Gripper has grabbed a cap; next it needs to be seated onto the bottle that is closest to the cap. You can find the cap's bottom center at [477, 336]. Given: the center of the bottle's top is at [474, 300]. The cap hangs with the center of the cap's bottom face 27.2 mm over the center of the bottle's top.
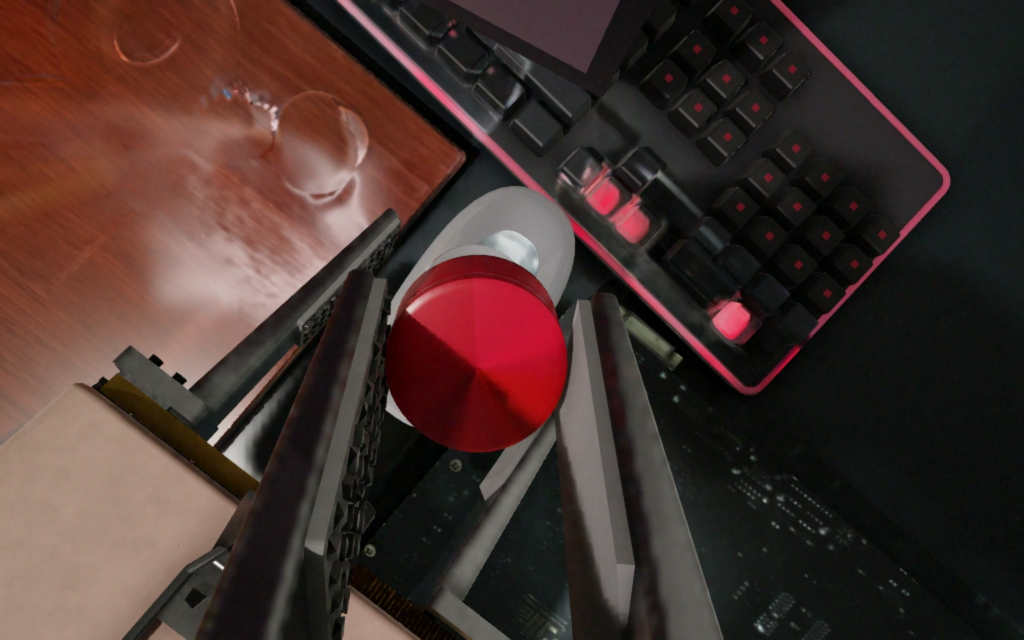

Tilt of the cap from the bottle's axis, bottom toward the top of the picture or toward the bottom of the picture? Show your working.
Bottom at [477, 336]
10 mm back along its center line: [477, 353]
If it were straight, that would be at [478, 337]
The difference has a component of 16.3 px toward the bottom of the picture
At about 5.89 px/mm, that's 16.3 / 5.89 = 2.8 mm
Its top leans asin(2.8 / 10) = 16° that way, so its bottom points toward the top of the picture
Answer: up
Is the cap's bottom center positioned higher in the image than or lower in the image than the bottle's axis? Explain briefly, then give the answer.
Bottom at [477, 336], bottle at [474, 300]
Gap along the axis ≈ 27.2 mm
Pushed straight on, it lands at [475, 334]
Its miss has a component of 33.2 px toward the bottom of the picture
Scale that way ≈ 4.48 px/mm
Offset = 33.2 / 4.48 = 7.4 mm
Answer: lower
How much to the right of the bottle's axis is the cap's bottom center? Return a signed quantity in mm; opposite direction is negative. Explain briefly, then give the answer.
Bottom at [477, 336], bottle at [474, 300]
Gap along the axis ≈ 27.2 mm
Pushed straight on, it lands at [475, 334]
Its miss has a component of 1.8 px to the right
Scale that way ≈ 4.48 px/mm
Offset = 1.8 / 4.48 = 0.4 mm
Answer: 0.4
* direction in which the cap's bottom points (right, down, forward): [-0.05, -0.27, 0.96]
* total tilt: 16°
